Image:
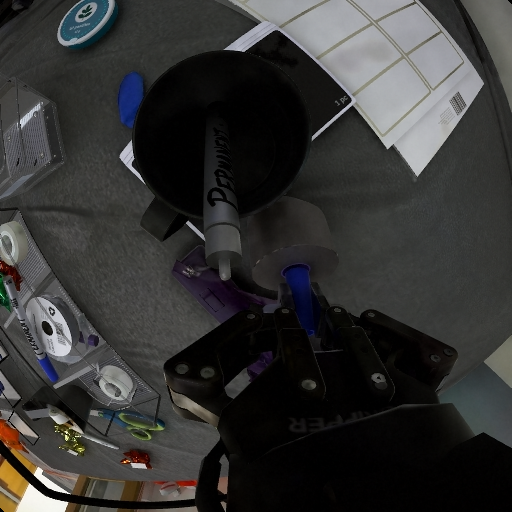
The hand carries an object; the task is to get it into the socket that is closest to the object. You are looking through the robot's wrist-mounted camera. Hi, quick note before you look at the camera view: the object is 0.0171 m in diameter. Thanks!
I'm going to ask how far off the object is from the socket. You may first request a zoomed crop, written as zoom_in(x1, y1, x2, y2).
zoom_in(230, 240, 340, 350)
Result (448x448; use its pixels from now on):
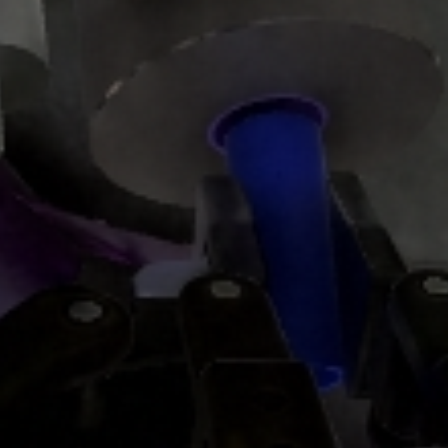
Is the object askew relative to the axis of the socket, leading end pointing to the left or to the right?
Right
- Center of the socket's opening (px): (268, 127)
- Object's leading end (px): (272, 137)
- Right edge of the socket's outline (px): (322, 116)
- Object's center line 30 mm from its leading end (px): (289, 294)
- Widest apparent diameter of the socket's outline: 110 px
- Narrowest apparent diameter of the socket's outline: 54 px
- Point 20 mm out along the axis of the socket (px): (287, 229)
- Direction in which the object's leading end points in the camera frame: [-0.01, -0.80, 0.60]
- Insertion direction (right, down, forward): [-0.09, -0.82, 0.56]
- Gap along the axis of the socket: 0.002 m
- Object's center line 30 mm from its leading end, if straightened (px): (302, 296)
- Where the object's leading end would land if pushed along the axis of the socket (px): (270, 127)
